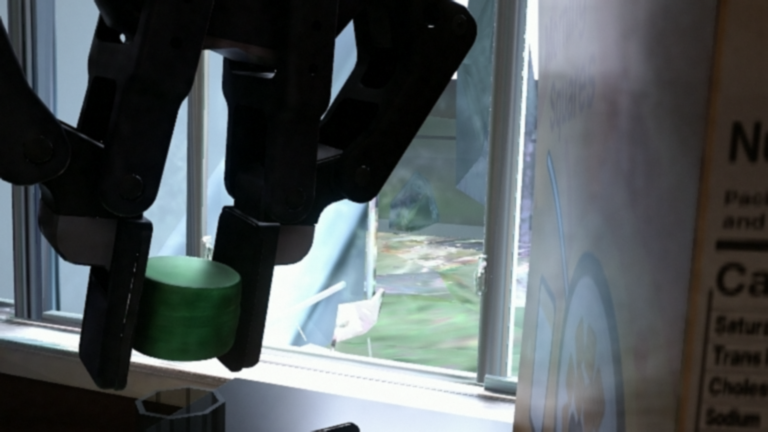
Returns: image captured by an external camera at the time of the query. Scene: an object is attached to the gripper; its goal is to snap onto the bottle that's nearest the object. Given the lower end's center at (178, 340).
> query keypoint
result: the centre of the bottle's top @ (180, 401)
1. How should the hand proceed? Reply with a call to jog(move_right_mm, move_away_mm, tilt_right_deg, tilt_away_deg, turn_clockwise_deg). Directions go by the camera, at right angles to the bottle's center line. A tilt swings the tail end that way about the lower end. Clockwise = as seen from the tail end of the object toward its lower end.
jog(0.5, 0.1, -7, 8, 0)
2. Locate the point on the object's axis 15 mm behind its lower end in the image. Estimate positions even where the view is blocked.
(186, 280)
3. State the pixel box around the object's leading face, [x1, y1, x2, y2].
[121, 319, 233, 364]
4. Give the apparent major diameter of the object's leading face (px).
113 px
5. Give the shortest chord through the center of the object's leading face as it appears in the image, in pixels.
44 px
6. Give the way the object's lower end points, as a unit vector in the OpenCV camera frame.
[-0.18, 0.96, 0.20]
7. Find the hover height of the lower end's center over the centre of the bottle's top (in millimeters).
15 mm
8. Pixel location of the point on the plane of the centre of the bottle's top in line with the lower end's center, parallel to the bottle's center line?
(178, 401)
